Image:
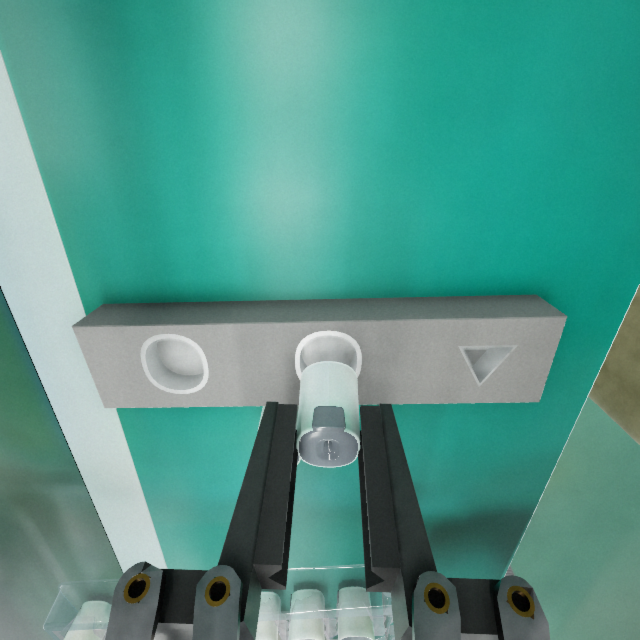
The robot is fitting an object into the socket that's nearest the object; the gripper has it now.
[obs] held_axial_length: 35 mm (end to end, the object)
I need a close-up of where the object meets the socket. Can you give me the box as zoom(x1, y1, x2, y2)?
zoom(250, 320, 430, 500)
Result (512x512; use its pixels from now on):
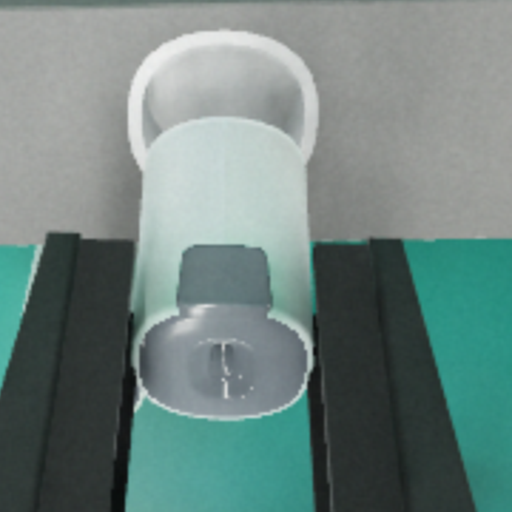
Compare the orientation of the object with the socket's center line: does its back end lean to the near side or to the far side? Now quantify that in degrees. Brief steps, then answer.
Leading end at (224,179)
30 mm back along its center line: (222,336)
If it were straight, that would be at (226,309)
The difference has a component of 30.1 px to the far side
At about 5.19 px/mm, that's 30.1 / 5.19 = 5.8 mm
Its back end leans asin(5.8 / 30) = 11° that way, so its leading end points to the near side
Answer: Far side, 11 deg
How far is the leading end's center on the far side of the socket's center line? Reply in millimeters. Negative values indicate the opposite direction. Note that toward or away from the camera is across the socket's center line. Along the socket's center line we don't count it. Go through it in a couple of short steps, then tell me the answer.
Leading end at (224,179), socket at (222,121)
Gap along the axis ≈ 10.3 mm
Pushed straight in, it lands at (223,144)
Its miss has a component of 22.9 px to the far side
Scale that way ≈ 4.68 px/mm
Offset = 22.9 / 4.68 = 4.9 mm
Answer: 4.9
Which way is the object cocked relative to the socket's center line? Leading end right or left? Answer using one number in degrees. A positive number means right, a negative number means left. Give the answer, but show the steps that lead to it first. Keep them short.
Leading end at (224,179)
30 mm back along its center line: (222,336)
If it were straight, that would be at (226,309)
The difference has a component of 4.5 px left
At about 6.96 px/mm, that's 4.5 / 6.96 = 0.6 mm
Its back end leans asin(0.6 / 30) = 1° that way, so its leading end points right
Answer: 1
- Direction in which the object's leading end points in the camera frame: [0.03, -0.61, 0.79]
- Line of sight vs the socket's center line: 34 deg
